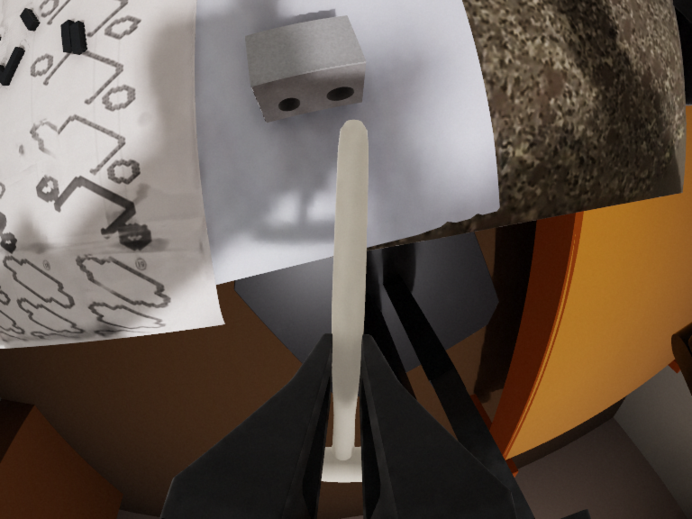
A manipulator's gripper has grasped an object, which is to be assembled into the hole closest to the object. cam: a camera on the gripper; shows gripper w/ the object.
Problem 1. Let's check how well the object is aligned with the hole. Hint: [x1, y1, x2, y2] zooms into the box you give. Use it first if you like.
[290, 30, 510, 250]
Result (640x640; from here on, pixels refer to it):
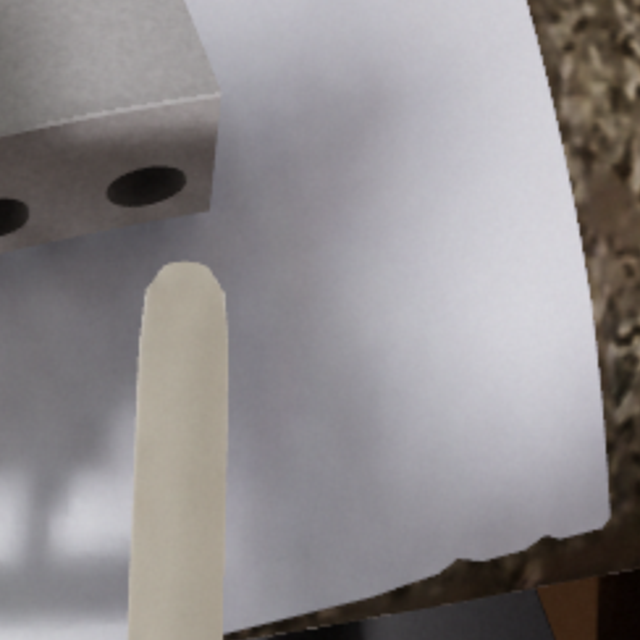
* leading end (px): [185, 270]
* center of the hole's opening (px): [146, 187]
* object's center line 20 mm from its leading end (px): [182, 394]
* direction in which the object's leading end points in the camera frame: [0.03, -0.99, 0.13]
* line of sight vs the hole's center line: 54 deg
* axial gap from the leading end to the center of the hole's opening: 19.1 mm
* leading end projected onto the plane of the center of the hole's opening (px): [155, 171]
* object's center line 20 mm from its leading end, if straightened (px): [221, 391]

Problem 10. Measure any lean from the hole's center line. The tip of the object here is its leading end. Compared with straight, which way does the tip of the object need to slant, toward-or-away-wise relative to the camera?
Toward the camera

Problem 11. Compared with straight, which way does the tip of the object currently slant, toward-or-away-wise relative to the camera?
Away from the camera

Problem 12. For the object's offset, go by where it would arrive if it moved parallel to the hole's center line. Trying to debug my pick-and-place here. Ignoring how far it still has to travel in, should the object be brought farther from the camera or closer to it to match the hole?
Farther

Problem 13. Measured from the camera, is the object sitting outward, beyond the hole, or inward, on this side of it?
Inward

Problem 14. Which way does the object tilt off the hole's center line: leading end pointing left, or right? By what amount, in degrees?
15 deg right

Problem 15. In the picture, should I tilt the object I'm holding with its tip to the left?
Yes
